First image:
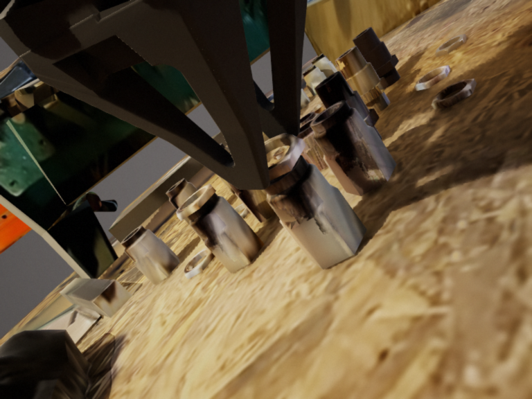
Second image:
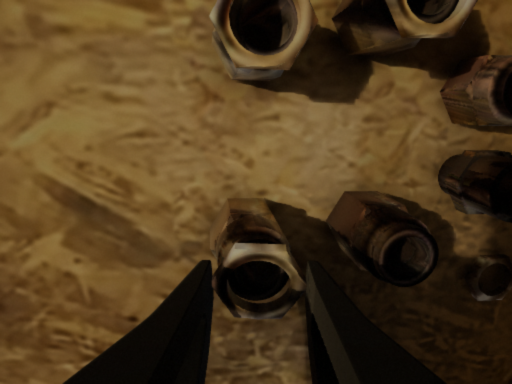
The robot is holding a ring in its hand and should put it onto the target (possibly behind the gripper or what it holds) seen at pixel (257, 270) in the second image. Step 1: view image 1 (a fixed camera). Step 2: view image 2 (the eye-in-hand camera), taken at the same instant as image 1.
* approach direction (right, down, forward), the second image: [-0.12, -0.22, 0.97]
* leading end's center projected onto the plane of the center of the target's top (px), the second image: [257, 271]
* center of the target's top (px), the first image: [281, 171]
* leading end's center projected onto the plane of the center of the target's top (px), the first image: [281, 171]
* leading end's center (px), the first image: [274, 161]
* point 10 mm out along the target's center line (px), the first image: [267, 152]

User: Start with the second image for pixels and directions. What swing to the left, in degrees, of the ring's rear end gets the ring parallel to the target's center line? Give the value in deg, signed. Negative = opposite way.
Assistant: -11
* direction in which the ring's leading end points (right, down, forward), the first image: [0.51, 0.68, 0.52]
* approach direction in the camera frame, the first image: [0.59, 0.75, 0.29]

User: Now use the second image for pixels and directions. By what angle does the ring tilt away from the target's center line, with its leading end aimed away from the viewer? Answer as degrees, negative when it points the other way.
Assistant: -10

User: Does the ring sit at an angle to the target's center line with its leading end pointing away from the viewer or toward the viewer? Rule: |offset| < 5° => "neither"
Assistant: toward
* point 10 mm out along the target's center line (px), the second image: [262, 285]
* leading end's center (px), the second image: [259, 278]

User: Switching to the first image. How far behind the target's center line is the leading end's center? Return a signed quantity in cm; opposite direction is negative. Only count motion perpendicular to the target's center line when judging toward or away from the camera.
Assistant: -0.04

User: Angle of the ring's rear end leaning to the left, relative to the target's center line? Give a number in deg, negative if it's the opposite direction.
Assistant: -3

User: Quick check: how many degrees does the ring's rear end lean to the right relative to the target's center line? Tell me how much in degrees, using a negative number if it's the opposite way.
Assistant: 3
